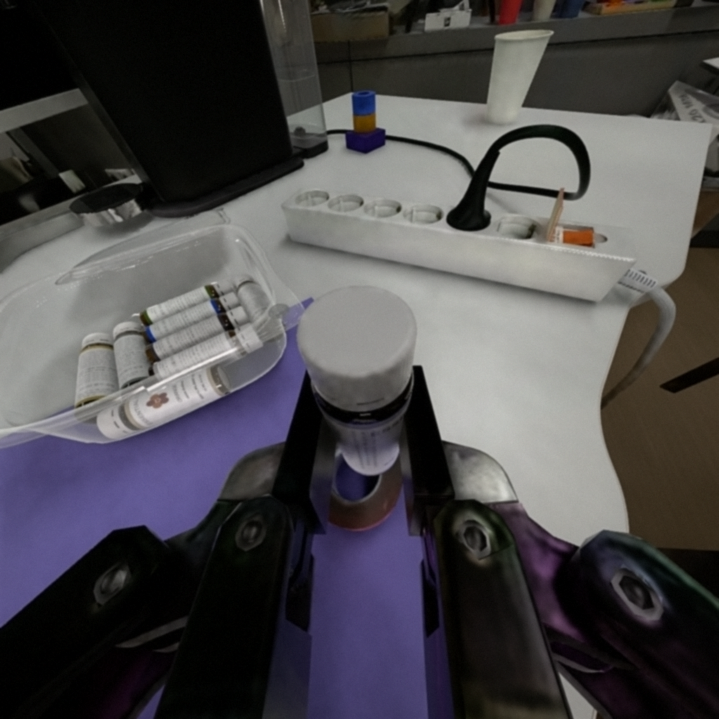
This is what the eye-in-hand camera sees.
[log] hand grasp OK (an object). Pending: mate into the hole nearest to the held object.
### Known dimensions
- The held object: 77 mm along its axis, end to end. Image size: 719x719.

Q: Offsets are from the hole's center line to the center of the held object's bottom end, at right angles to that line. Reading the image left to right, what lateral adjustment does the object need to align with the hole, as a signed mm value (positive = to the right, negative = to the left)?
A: -9.7 mm
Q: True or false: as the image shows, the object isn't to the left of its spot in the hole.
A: True
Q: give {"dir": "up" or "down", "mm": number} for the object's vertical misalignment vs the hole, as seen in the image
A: {"dir": "up", "mm": 3.1}
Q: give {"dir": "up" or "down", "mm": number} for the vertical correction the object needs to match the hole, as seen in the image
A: {"dir": "down", "mm": 3.1}
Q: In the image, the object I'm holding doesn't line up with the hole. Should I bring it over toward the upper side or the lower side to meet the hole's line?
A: lower
